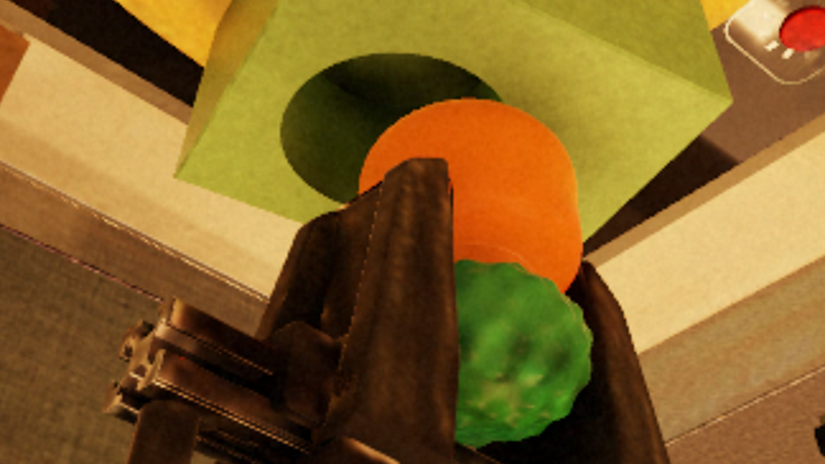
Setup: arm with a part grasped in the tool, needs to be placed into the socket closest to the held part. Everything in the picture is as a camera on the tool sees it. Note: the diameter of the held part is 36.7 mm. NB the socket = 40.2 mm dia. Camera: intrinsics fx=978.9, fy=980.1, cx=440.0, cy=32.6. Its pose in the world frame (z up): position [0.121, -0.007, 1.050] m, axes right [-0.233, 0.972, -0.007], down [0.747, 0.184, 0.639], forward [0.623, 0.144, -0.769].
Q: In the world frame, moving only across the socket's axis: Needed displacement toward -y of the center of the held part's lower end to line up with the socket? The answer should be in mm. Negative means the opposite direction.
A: 13
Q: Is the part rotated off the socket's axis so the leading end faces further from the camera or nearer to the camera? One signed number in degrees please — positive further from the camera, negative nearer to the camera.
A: 1
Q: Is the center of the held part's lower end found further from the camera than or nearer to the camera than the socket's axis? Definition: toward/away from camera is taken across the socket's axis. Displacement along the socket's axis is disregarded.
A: Further
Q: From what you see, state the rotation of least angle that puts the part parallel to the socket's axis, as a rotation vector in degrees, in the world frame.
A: [0, 1, 0]
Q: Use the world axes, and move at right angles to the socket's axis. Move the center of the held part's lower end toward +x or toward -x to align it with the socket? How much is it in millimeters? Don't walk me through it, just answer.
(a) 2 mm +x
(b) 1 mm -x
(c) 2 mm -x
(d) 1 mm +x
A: c
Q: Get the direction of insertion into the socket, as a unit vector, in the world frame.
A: [0.00, 0.00, -1.00]
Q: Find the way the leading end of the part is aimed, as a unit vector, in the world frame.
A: [0.02, 0.00, -1.00]
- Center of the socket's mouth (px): (397, 141)
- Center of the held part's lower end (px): (467, 165)
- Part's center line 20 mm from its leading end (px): (469, 257)
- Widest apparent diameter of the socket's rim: 234 px
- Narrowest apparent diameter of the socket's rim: 163 px
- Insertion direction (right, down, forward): [0.01, -0.64, 0.77]
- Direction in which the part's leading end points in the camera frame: [0.00, -0.63, 0.78]
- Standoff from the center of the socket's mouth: 1 mm
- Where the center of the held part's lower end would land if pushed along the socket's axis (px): (466, 161)
